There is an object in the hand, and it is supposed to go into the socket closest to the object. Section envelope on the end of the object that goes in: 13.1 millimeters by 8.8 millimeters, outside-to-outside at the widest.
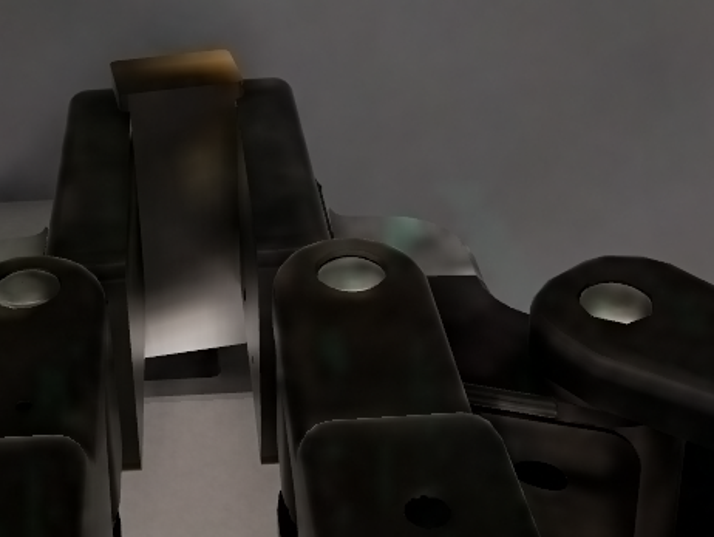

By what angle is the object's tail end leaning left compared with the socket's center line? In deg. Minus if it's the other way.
0
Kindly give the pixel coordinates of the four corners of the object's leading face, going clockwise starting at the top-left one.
(126, 314), (237, 299), (253, 342), (136, 358)
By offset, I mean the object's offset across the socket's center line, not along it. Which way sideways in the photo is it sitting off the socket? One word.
right
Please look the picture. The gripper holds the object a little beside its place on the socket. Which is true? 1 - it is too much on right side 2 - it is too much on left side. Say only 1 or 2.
1
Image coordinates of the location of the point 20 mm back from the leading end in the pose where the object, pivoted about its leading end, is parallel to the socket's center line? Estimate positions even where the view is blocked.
(179, 157)
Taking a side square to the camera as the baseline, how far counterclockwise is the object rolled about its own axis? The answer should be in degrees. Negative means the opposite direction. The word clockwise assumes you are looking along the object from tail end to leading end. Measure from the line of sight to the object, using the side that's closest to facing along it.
8
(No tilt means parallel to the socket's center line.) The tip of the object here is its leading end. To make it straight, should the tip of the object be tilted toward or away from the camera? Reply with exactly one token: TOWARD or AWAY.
TOWARD
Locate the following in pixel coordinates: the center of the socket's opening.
(154, 359)
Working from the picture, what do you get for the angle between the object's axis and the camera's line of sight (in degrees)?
56
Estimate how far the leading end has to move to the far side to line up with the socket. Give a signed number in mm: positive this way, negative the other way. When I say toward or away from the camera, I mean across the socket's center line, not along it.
2.8
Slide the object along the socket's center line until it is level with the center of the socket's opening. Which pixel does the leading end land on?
(190, 367)
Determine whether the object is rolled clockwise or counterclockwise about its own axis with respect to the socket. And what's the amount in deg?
10 degrees counterclockwise
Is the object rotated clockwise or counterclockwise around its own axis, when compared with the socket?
Counterclockwise
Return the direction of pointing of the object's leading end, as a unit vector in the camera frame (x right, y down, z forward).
[0.04, 0.94, 0.35]
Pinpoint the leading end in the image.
(188, 328)
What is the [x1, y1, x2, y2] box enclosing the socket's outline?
[84, 336, 221, 383]
